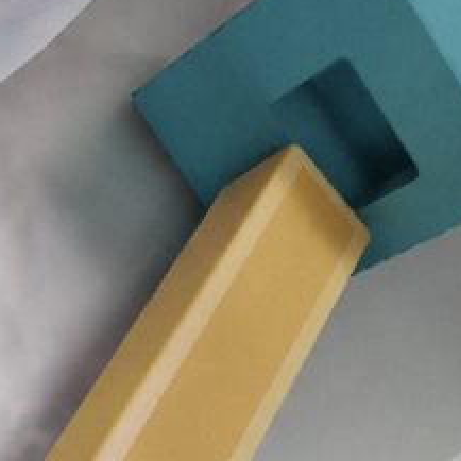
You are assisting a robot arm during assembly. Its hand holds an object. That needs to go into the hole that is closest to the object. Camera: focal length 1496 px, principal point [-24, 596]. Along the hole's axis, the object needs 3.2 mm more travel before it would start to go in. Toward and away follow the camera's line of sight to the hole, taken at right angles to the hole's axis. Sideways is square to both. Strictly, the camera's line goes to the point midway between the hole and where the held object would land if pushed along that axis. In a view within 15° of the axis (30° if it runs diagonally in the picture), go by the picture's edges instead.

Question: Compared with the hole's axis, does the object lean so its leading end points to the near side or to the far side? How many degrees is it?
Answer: 6° to the far side
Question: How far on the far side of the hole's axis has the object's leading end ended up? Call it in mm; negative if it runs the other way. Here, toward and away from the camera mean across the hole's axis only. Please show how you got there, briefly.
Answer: Leading end at [298, 208], hole at [343, 140]
Gap along the axis ≈ 3.2 mm
Pushed straight in, it lands at [306, 201]
Its miss has a component of 67.4 px to the far side
Scale that way ≈ 3.99 px/mm
Offset = 67.4 / 3.99 = 16.9 mm
=> 16.9
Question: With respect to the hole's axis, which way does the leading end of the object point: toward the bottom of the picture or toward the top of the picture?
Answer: up
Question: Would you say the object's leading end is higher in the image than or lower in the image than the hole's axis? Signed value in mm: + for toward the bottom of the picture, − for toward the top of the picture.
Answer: 4.3
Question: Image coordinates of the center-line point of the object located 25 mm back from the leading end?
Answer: [255, 281]
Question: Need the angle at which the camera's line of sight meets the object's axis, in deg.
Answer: 38
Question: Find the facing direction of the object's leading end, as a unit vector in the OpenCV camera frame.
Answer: [0.45, -0.70, 0.55]
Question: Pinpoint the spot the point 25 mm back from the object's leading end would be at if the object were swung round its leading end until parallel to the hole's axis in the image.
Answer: [229, 269]
